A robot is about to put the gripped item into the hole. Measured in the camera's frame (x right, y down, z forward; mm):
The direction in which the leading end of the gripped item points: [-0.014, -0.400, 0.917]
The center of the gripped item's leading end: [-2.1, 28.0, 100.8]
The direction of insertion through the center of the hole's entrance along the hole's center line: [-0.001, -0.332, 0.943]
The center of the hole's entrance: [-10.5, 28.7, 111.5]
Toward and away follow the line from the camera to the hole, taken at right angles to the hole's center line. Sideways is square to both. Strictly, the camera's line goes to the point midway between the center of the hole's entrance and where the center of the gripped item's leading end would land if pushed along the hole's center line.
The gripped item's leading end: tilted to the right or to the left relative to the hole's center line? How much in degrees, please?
Left, 1°
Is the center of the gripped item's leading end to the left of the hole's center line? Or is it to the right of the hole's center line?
Right
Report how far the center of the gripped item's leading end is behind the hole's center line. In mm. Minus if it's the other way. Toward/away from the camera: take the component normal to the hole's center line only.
-5.0
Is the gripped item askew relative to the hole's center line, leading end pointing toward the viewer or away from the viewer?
Toward
